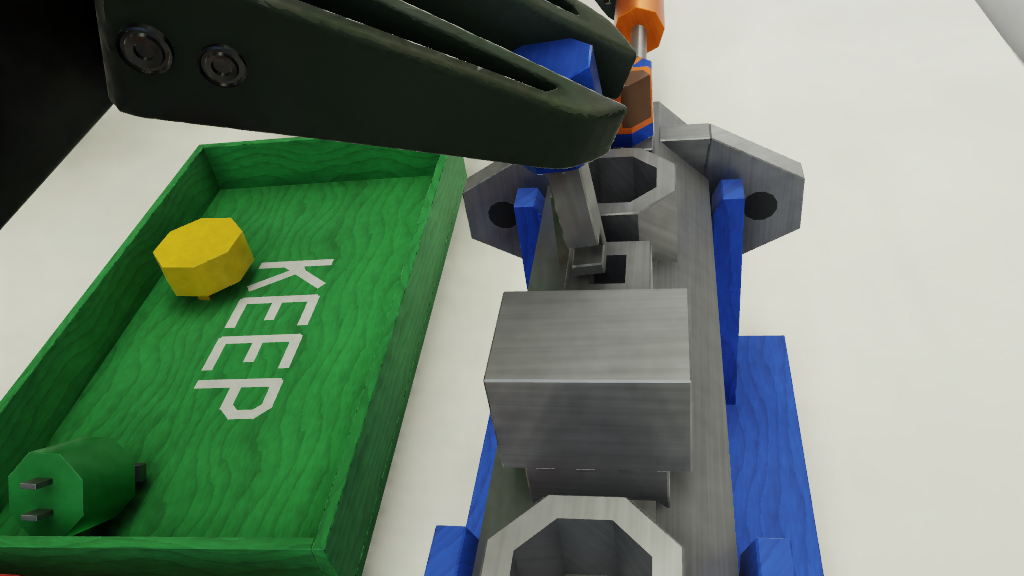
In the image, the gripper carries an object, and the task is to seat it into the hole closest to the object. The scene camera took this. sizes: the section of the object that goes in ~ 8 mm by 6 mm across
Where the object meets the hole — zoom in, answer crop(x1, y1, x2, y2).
crop(470, 110, 690, 330)
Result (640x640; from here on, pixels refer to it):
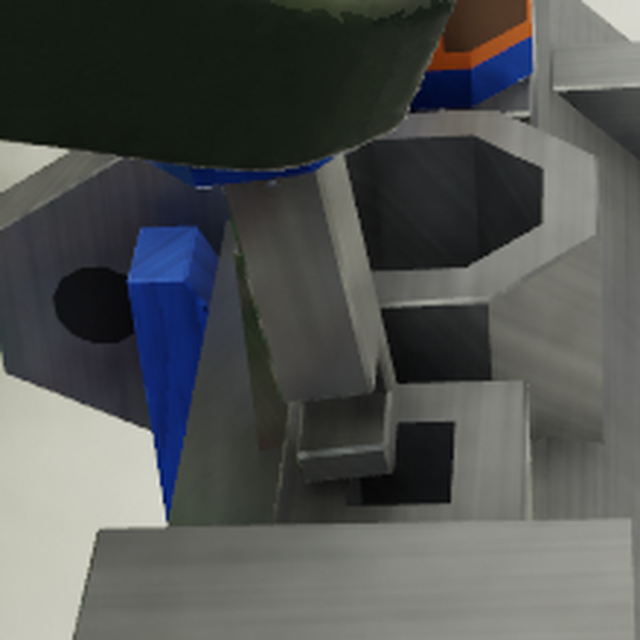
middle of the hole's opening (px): (401, 463)
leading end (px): (352, 439)
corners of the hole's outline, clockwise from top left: (353, 423), (456, 420), (451, 504), (344, 506)
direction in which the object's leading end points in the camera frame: [0.25, 0.72, 0.65]
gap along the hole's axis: 1.3 mm
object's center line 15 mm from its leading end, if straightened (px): (332, 246)
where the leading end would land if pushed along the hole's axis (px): (353, 455)
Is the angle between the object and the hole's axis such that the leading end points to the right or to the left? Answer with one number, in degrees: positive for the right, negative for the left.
+6.5
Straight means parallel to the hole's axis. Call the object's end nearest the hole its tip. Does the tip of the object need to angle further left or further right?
Further left
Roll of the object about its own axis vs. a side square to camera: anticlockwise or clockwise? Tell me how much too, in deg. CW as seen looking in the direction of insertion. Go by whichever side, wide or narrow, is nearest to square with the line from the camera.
12.9° clockwise
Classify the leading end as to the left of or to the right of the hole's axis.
left
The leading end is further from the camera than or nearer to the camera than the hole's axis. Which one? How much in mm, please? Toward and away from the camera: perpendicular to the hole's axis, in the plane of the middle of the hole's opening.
1.3 mm further
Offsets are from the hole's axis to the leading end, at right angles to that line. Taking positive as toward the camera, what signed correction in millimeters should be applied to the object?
+1.3 mm
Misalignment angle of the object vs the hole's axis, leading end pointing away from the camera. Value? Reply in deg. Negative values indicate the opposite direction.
+3.2
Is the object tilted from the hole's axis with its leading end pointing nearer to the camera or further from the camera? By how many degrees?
3.2° further
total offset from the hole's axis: 3.3 mm
